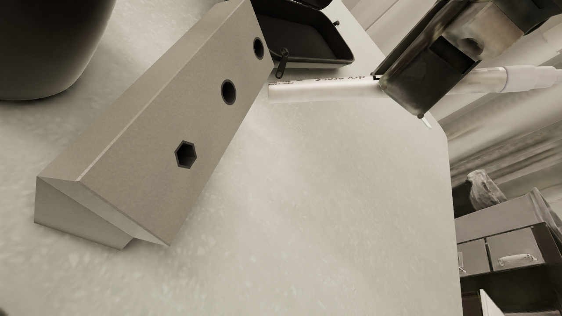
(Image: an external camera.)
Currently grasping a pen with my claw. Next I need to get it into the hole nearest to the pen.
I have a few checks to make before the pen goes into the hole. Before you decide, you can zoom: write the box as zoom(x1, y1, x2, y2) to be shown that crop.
zoom(200, 0, 390, 190)
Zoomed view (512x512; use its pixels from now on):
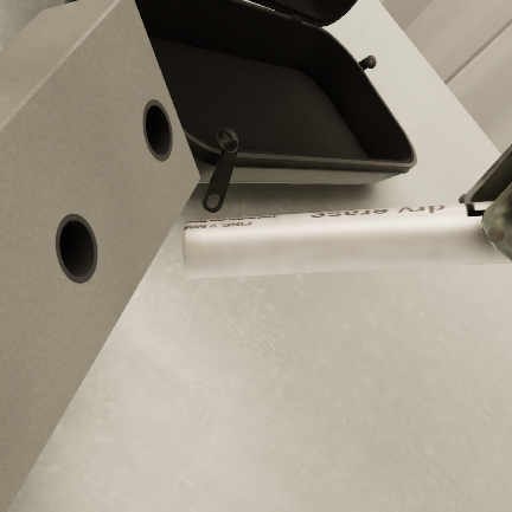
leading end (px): (187, 250)
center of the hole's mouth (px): (77, 248)
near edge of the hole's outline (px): (59, 250)
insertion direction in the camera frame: [-0.90, -0.04, 0.44]
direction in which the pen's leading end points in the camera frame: [-0.98, 0.01, 0.19]
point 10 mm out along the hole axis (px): (120, 245)
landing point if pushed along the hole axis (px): (79, 258)
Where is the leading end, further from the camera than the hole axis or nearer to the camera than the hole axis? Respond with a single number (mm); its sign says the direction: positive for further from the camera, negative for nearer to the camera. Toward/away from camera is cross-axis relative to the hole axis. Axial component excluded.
+0.2
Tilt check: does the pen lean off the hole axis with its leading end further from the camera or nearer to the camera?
nearer
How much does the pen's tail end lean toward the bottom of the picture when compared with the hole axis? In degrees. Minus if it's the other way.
+1.2
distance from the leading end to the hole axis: 1.9 mm
